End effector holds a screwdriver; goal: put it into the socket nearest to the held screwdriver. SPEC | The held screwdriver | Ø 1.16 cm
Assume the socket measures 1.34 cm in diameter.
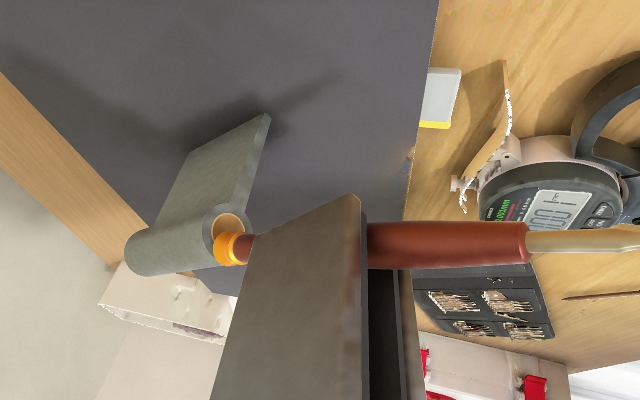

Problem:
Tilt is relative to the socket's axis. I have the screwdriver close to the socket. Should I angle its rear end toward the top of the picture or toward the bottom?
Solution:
Top
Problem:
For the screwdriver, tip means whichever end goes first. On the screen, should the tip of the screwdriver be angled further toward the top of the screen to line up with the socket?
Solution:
No
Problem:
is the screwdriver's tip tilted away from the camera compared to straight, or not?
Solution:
yes
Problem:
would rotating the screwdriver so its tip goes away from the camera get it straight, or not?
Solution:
no
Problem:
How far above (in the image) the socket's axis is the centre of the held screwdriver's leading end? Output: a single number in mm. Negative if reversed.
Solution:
-5
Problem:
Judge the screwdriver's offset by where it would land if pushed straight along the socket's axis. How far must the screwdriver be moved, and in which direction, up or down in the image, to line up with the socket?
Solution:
5 mm up
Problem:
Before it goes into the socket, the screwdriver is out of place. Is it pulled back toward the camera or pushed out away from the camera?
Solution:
Pulled back
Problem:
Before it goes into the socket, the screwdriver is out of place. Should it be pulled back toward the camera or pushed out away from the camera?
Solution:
Pushed out
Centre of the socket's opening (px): (228, 232)
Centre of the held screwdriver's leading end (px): (227, 248)
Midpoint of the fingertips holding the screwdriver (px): (329, 242)
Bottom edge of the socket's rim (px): (232, 251)
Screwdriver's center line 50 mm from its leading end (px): (338, 246)
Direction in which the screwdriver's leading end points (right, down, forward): [-0.70, 0.10, 0.70]
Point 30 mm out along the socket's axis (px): (287, 218)
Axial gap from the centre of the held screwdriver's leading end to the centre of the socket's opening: 6 mm
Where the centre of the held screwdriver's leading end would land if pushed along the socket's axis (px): (216, 250)
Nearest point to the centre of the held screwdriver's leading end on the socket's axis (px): (240, 230)
